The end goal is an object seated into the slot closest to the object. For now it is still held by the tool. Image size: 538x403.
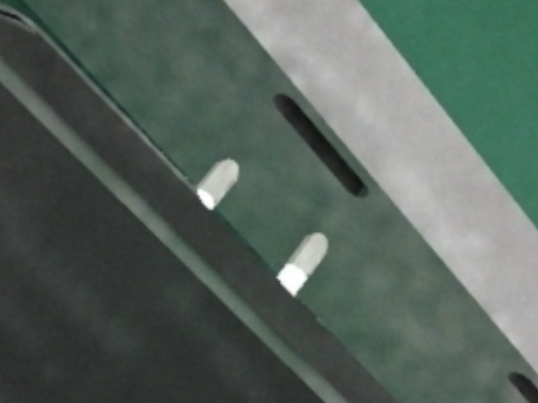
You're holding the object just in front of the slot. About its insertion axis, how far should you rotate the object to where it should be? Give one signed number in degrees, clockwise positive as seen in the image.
+16°

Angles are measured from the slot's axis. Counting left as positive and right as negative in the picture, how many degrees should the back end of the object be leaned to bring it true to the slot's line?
2°

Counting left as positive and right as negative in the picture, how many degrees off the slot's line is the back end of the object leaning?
-2°

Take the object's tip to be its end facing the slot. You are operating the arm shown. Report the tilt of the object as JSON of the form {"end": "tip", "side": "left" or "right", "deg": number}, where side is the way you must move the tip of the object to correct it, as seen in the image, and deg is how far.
{"end": "tip", "side": "right", "deg": 2}

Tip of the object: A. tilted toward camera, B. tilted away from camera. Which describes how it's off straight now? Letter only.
B

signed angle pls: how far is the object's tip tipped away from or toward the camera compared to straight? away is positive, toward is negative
+3°

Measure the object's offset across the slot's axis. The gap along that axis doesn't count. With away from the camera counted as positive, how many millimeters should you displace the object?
6.9 mm

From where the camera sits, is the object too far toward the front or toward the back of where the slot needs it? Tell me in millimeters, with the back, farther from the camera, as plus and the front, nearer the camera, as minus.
-6.9 mm

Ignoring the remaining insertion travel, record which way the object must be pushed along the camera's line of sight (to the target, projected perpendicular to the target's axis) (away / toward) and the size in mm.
Away, 6.9 mm
